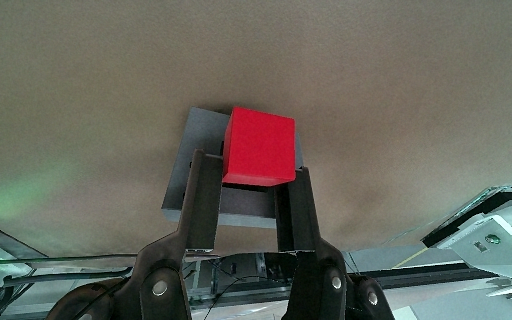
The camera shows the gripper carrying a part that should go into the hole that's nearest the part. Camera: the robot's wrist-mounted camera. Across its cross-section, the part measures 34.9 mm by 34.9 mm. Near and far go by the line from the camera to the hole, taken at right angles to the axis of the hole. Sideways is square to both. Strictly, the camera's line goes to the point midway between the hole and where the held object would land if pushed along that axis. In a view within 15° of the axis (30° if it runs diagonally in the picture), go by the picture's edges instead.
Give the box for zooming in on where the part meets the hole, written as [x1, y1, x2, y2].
[170, 90, 310, 230]
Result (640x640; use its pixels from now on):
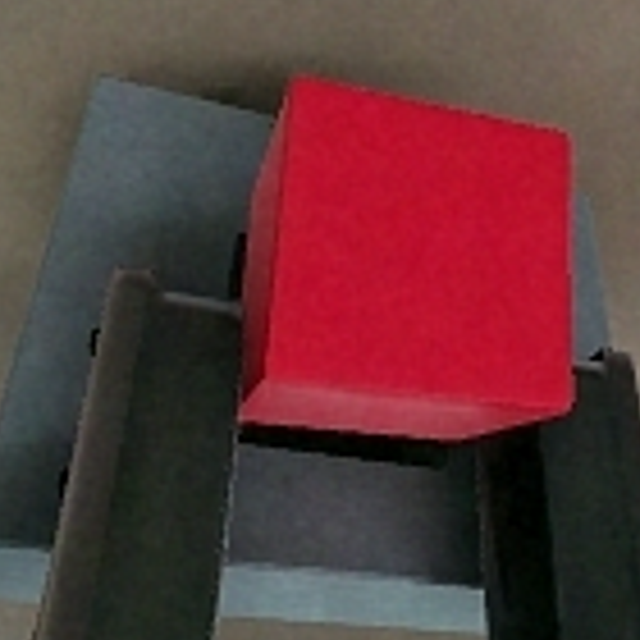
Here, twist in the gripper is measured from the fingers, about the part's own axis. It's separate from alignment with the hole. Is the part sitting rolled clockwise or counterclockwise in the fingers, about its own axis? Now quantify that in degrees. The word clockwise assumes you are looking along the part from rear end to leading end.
counterclockwise, 1.7 degrees
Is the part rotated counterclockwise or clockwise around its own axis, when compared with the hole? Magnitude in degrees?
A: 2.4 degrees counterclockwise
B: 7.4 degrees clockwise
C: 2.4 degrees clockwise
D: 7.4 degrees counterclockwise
A
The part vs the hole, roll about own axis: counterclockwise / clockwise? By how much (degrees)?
counterclockwise, 2.4 degrees
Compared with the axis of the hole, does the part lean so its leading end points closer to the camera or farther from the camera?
farther
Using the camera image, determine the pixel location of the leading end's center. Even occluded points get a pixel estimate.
x=356, y=317
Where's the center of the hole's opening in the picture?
x=338, y=346
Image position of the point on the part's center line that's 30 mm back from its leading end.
x=420, y=255
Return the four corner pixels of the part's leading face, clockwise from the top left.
x=252, y=191, x=466, y=227, x=459, y=442, x=227, y=421
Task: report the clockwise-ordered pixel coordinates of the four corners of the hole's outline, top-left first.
x=236, y=231, x=442, y=273, x=447, y=470, x=206, y=439
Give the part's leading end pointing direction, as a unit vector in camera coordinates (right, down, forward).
[-0.29, 0.24, 0.93]
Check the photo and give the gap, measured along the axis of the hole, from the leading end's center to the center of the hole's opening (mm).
11 mm
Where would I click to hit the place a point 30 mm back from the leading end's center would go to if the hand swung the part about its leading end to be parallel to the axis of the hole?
x=427, y=195
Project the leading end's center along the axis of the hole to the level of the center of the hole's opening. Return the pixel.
x=337, y=349
